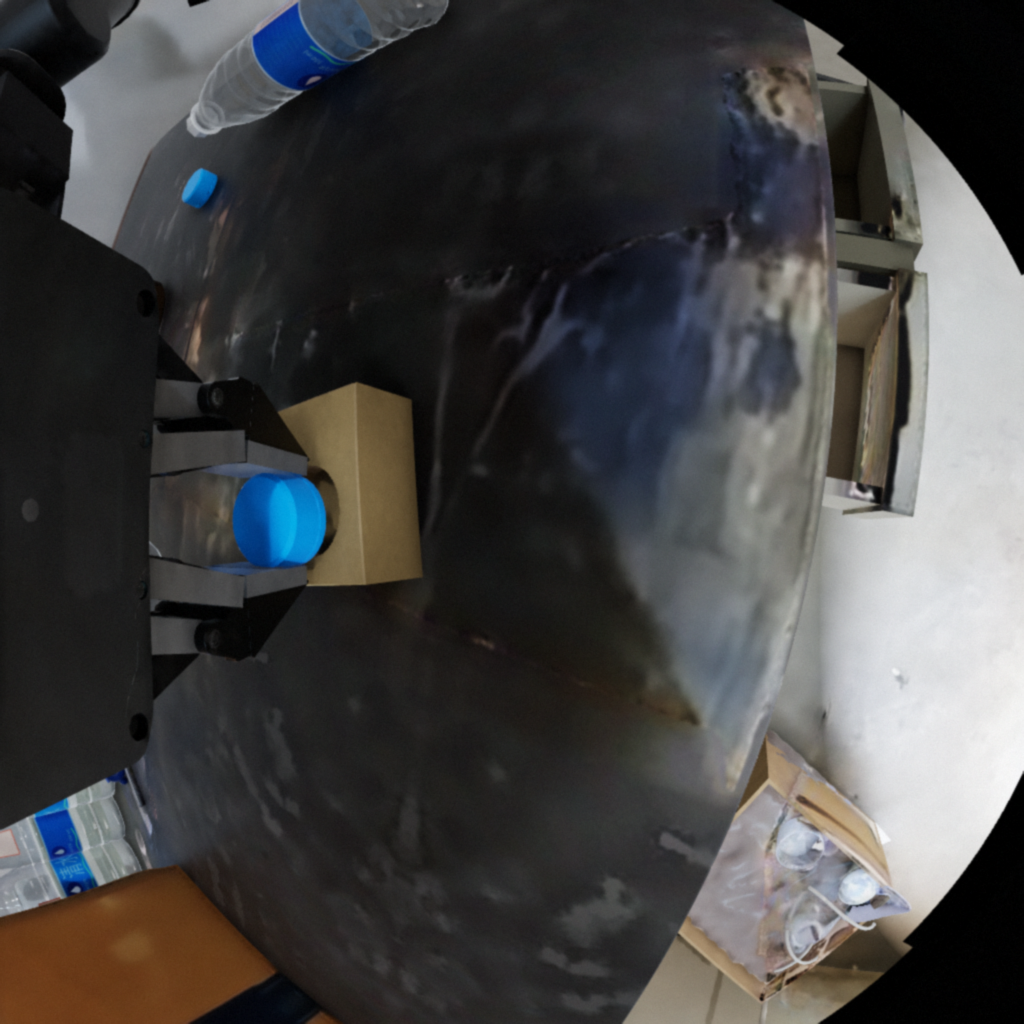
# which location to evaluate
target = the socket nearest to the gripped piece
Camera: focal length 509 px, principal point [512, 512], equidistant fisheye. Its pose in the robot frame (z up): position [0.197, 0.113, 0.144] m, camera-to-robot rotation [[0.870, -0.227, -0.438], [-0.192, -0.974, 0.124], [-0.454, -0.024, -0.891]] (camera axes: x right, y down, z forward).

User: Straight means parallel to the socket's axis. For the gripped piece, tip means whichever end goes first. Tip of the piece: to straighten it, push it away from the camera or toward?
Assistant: Toward
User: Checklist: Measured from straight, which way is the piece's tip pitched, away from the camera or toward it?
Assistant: The tip is pitched 9° away from the camera.
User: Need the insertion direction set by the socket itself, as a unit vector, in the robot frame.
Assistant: [0.00, 0.00, -1.00]
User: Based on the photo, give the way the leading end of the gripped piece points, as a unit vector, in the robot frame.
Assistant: [-0.15, 0.05, -0.99]
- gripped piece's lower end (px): [292, 520]
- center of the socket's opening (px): [308, 511]
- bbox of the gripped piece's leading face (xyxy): [262, 475, 326, 565]
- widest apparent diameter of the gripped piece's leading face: 90 px
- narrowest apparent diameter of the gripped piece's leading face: 64 px
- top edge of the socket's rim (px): [310, 465]
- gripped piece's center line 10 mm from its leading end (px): [272, 520]
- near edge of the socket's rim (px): [339, 512]
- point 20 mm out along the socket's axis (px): [261, 510]
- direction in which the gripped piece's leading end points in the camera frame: [0.31, 0.01, 0.95]
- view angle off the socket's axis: 50°
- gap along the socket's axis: 6.9 mm
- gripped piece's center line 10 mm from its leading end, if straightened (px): [268, 520]
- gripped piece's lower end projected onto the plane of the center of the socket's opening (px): [308, 520]
